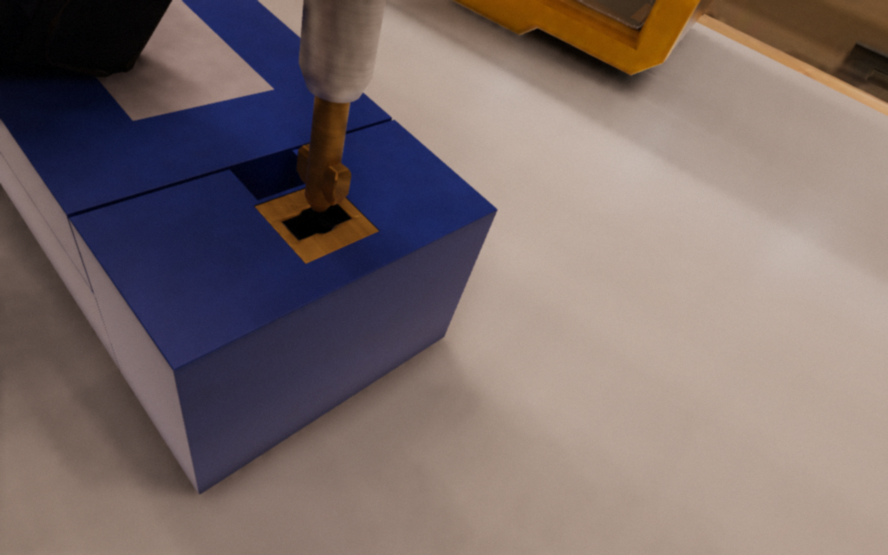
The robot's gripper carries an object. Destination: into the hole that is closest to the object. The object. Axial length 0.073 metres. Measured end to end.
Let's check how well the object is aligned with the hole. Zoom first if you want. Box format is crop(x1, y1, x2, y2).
crop(170, 0, 420, 250)
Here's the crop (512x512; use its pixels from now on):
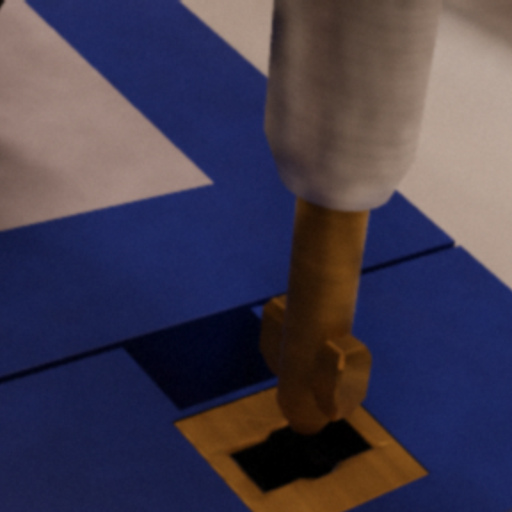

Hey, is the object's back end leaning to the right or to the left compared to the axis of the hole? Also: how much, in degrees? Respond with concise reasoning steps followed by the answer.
Lower end at (305, 427)
30 mm back along its center line: (342, 127)
If it were straight, that would be at (335, 142)
The difference has a component of 5.8 px to the right
At about 13.14 px/mm, that's 5.8 / 13.14 = 0.4 mm
Its back end leans asin(0.4 / 30) = 1° that way, so its lower end points to the left
Answer: Right, 1°

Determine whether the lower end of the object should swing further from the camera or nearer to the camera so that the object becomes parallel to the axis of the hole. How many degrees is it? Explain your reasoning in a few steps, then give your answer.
If it were straight, the object would be seen about 47° from end-on
It's seen about 53° from end-on
Its back end leans 53 - 47 = 6° further from the camera, so its lower end points nearer to the camera
Answer: Further, 6°

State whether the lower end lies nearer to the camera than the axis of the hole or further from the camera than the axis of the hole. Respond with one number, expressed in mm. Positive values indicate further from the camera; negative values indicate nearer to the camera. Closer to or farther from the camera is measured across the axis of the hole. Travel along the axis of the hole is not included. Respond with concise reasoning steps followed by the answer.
Lower end at (305, 427), hole at (303, 447)
Gap along the axis ≈ 3.3 mm
Pushed straight in, it lands at (302, 451)
Its miss has a component of 3.8 px nearer to the camera
Scale that way ≈ 7.01 px/mm
Offset = 3.8 / 7.01 = 0.5 mm
Answer: -0.5

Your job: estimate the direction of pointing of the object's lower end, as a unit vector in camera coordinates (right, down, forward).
[-0.25, 0.71, 0.66]

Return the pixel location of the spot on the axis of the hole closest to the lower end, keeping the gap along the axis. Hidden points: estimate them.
(305, 423)

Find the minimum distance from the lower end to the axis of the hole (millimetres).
0.5 mm
